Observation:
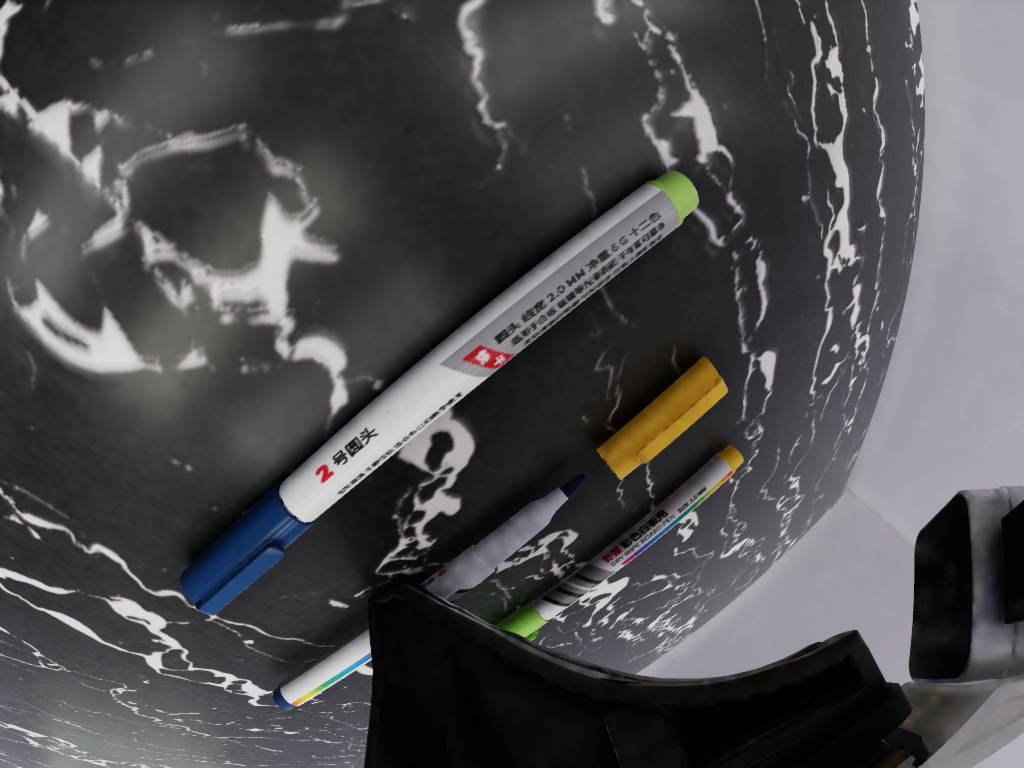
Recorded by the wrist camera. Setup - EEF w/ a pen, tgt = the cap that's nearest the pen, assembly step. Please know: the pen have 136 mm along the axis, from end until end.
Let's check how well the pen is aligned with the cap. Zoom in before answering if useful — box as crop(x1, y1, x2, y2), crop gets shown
crop(480, 400, 630, 550)
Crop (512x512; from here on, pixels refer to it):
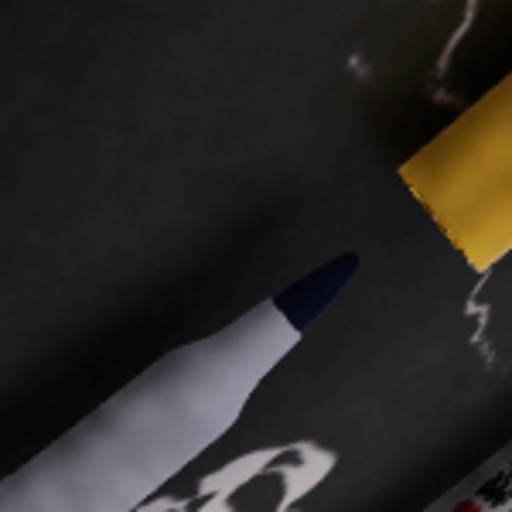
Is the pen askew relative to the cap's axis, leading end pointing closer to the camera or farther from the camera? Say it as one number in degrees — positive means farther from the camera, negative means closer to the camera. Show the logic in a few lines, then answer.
If it were straight, the pen would be seen about 91° from end-on
It's seen about 90° from end-on
Its back end leans 91 - 90 = 1° closer to the camera, so its leading end points farther from the camera
So: +1
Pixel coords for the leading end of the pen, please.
(357, 255)
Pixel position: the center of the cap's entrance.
(437, 221)
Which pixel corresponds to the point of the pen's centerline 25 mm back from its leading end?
(121, 452)
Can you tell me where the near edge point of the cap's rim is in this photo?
(439, 221)
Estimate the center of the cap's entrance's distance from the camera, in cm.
12.5 cm
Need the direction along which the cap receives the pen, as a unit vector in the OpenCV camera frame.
[0.78, -0.63, -0.02]
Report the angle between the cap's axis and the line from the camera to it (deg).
88°
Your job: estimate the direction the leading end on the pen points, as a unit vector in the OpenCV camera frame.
[0.76, -0.65, 0.01]
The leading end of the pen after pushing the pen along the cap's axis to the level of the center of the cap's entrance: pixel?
(423, 202)
